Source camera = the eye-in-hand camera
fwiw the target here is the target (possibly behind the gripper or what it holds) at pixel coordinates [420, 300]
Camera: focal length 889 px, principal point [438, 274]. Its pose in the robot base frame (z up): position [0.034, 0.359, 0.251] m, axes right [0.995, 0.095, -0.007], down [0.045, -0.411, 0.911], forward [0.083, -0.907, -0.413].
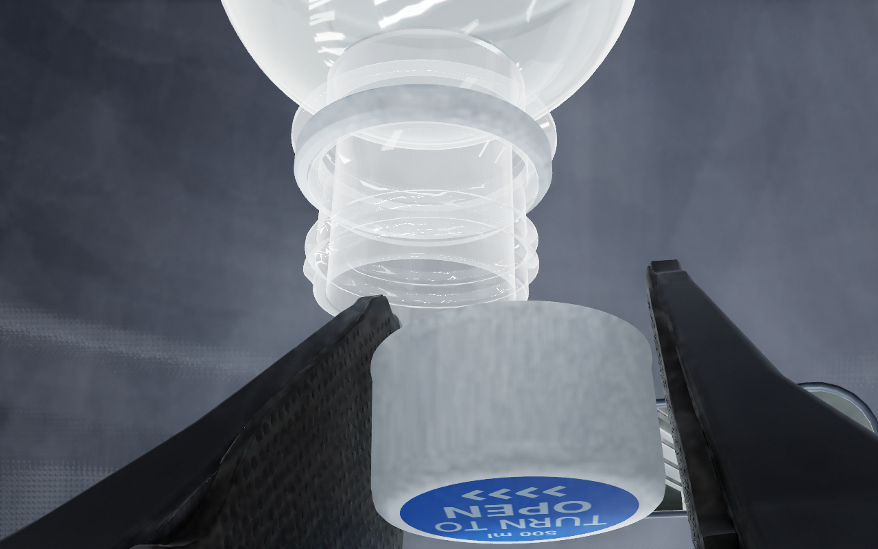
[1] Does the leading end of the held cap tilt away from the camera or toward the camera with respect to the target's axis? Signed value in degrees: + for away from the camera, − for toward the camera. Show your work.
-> If it were straight, the held cap would be seen about 71° from end-on
It's seen about 66° from end-on
Its tail end leans 71 - 66 = 5° toward the camera, so its leading end points away from the camera
So: 5

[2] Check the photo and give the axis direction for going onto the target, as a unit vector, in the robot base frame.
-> [0.00, 0.00, -1.00]

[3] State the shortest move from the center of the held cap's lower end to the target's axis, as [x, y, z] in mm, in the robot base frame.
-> [-10.1, -0.4, 0.0]

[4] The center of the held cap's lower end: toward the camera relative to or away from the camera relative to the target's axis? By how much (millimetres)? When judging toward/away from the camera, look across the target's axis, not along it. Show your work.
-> Leading end at [509, 365], target at [420, 300]
Gap along the axis ≈ 7.6 mm
Pushed straight on, it lands at [508, 303]
Its miss has a component of 2.9 px away from the camera
Scale that way ≈ 3.34 px/mm
Offset = 2.9 / 3.34 = 0.9 mm
So: away, 0.9 mm

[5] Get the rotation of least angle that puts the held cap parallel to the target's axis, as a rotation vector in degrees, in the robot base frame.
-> [6, -1, 0]

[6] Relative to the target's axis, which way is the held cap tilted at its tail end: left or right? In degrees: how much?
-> right, 1 deg
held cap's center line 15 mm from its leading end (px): [517, 498]
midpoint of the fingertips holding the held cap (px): [499, 261]
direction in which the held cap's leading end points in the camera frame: [-0.01, -0.86, 0.50]
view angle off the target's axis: 67 deg
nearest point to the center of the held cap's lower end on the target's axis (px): [419, 363]
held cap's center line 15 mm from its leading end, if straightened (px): [513, 501]
